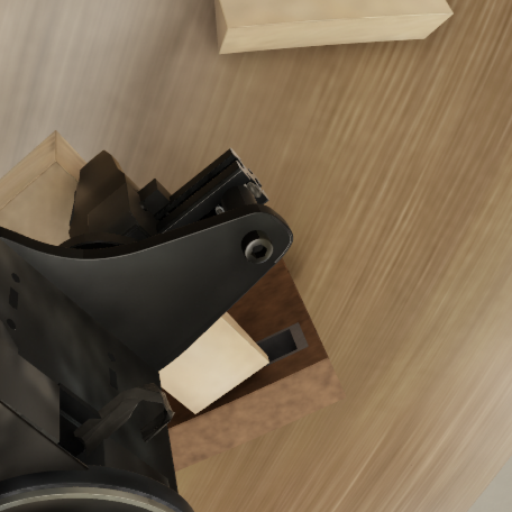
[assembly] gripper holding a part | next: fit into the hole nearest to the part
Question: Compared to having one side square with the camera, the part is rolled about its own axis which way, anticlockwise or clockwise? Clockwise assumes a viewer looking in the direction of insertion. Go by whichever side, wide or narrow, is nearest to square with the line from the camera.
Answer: Clockwise

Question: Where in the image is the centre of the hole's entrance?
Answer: [246, 360]

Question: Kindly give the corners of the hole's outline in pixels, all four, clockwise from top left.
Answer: [197, 371], [289, 328], [297, 349], [202, 392]

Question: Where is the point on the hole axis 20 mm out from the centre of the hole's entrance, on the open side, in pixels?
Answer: [222, 317]

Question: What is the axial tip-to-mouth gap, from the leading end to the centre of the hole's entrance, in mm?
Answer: 7

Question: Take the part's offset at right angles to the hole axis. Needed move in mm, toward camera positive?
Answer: -16 mm

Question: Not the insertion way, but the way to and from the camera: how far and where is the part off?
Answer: 16 mm too close to the camera

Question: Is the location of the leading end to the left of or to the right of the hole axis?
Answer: Left

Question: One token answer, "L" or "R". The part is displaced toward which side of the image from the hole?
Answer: L

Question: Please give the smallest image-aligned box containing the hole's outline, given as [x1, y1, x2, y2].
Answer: [197, 328, 297, 392]

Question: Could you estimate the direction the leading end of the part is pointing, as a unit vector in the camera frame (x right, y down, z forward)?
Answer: [0.66, 0.65, 0.37]

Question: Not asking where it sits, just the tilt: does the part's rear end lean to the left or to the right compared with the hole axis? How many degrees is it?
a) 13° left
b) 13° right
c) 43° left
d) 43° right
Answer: a

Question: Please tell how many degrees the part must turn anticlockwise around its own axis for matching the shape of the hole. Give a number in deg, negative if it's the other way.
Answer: 1

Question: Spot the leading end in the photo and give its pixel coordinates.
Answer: [232, 386]

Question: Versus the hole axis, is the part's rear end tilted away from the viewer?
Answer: Yes

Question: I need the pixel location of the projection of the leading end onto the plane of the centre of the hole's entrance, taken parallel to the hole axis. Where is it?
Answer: [241, 401]
